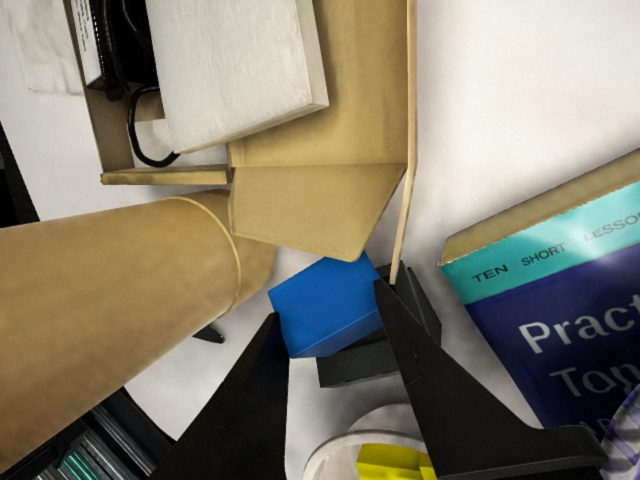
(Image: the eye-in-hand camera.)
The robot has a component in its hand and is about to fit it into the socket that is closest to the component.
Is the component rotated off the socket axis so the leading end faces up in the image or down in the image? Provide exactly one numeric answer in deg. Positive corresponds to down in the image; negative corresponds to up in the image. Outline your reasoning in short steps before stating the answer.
Leading end at (345, 308)
20 mm back along its center line: (331, 300)
If it were straight, that would be at (330, 299)
The difference has a component of 0.7 px down in the image
At about 2.17 px/mm, that's 0.7 / 2.17 = 0.3 mm
Its rear end leans asin(0.3 / 20) = 1° that way, so its leading end points up in the image
Final answer: -1
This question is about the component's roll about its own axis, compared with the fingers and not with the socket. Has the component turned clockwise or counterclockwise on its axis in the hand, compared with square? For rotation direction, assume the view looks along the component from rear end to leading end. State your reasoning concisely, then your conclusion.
Across its leading end, its midline runs from (315, 326) to (376, 291)
Square in the fingers, that would run from (313, 318) to (379, 298)
So it's rolled about 13° counterclockwise
Final answer: Counterclockwise
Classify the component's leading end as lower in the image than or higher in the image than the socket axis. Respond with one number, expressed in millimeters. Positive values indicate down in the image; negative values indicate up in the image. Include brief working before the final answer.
Leading end at (345, 308), socket at (363, 313)
Gap along the axis ≈ 24.3 mm
Pushed straight in, it lands at (359, 317)
Its miss has a component of 4.1 px down in the image
Scale that way ≈ 1.76 px/mm
Offset = 4.1 / 1.76 = 2.3 mm
Final answer: 2.3
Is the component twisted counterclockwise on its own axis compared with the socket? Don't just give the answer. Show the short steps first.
Across its leading end, its midline runs from (315, 326) to (376, 291)
Matched to the socket, that would run from (312, 318) to (379, 299)
So it's rolled about 14° counterclockwise
Final answer: Yes
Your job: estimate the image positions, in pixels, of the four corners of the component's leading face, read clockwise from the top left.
(303, 298), (361, 264), (393, 320), (328, 357)
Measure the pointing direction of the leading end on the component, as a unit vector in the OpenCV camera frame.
[0.38, 0.39, 0.84]
